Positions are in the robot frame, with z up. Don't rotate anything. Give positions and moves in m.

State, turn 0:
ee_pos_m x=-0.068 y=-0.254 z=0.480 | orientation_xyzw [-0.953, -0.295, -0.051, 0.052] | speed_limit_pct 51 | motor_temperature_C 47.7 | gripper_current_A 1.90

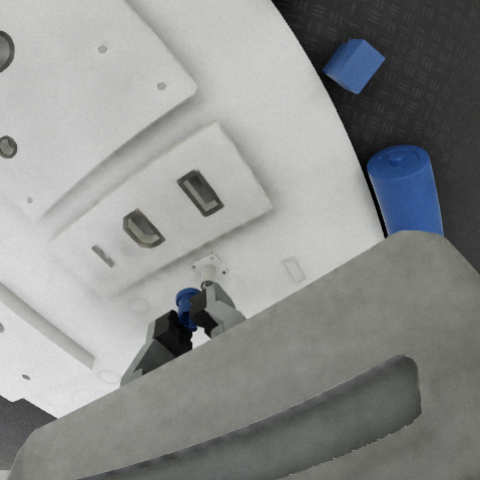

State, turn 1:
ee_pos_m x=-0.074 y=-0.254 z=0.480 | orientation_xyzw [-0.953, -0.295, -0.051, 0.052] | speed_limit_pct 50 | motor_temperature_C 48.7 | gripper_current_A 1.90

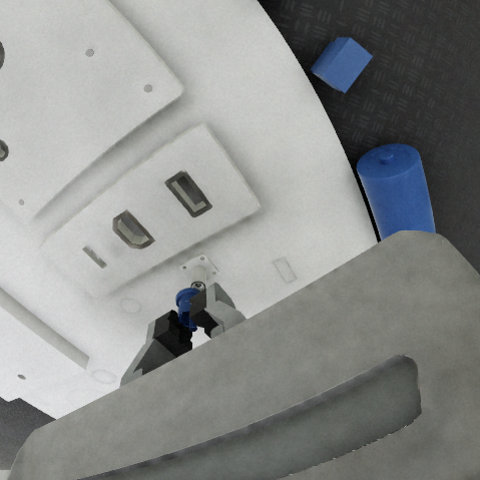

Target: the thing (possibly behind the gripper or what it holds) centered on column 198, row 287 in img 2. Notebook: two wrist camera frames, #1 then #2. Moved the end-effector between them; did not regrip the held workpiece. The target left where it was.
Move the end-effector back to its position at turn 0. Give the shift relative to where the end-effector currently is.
x=0.006 y=0.000 z=0.000
